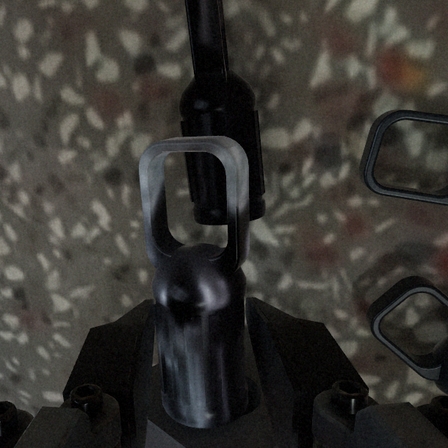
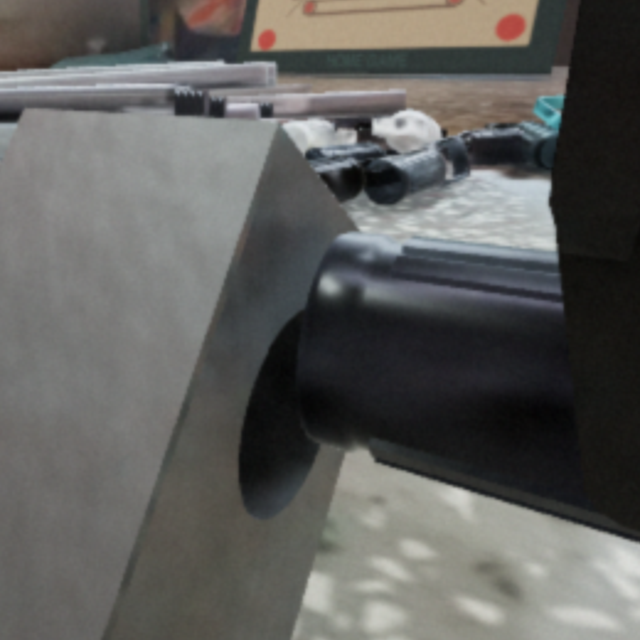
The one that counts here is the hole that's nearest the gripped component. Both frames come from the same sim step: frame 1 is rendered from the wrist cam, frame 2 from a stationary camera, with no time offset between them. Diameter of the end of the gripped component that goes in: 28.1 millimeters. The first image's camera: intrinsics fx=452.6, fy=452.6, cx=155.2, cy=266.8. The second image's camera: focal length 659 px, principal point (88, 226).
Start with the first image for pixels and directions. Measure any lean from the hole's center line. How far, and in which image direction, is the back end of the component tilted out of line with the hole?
5° to the left

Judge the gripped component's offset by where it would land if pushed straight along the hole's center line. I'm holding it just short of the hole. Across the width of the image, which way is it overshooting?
To the left.

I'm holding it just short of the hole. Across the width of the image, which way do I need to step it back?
To the right.

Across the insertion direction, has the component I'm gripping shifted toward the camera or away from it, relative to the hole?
It has shifted toward the camera.

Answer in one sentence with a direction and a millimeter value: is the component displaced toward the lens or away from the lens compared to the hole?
It is displaced 11 mm toward the lens.

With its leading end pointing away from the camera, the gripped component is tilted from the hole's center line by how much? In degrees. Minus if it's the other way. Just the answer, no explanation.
1

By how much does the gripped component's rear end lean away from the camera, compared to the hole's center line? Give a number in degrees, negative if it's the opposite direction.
-1
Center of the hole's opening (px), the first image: (219, 390)
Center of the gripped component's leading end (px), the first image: (204, 400)
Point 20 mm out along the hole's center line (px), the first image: (223, 339)
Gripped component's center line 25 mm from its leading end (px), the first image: (201, 331)
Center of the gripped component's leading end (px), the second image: (333, 335)
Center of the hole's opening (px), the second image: (293, 412)
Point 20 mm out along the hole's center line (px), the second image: (458, 471)
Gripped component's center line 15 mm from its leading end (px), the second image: (464, 362)
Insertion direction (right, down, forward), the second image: [-0.74, -0.15, 0.66]
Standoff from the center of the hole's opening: 3 mm
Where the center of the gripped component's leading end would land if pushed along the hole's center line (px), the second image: (309, 328)
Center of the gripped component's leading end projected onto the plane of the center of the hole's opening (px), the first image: (204, 408)
